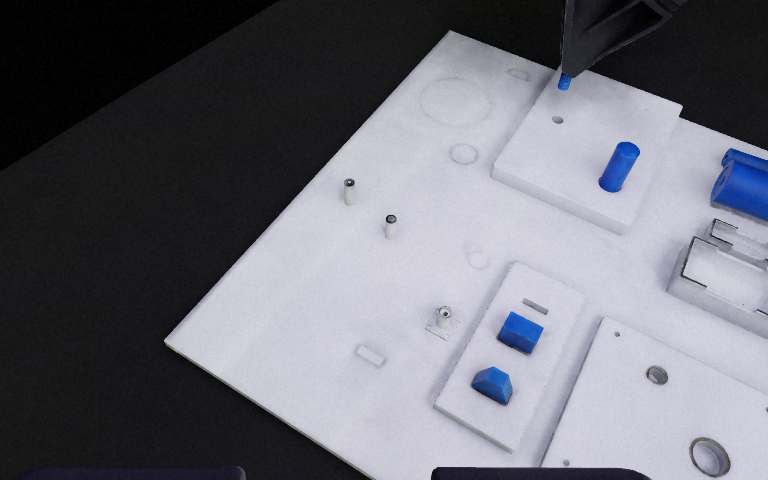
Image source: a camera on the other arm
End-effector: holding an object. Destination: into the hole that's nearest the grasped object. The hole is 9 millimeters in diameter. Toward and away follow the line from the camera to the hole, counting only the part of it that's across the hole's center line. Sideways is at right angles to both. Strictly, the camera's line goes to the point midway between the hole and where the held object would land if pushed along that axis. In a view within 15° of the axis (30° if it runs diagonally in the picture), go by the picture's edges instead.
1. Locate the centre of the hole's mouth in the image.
(557, 119)
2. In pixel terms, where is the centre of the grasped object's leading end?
(562, 87)
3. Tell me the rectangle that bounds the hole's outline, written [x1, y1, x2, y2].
[552, 115, 563, 123]
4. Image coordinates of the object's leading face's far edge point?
(564, 84)
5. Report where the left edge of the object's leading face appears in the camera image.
(557, 86)
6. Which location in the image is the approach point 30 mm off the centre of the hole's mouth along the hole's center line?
(568, 89)
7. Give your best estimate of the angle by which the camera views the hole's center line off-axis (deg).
50.7°
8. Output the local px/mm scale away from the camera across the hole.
0.8
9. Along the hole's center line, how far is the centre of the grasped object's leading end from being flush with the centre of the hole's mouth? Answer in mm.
31.7 mm
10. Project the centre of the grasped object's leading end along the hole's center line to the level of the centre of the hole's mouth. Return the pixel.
(551, 119)
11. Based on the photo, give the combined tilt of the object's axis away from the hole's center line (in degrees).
2.2°
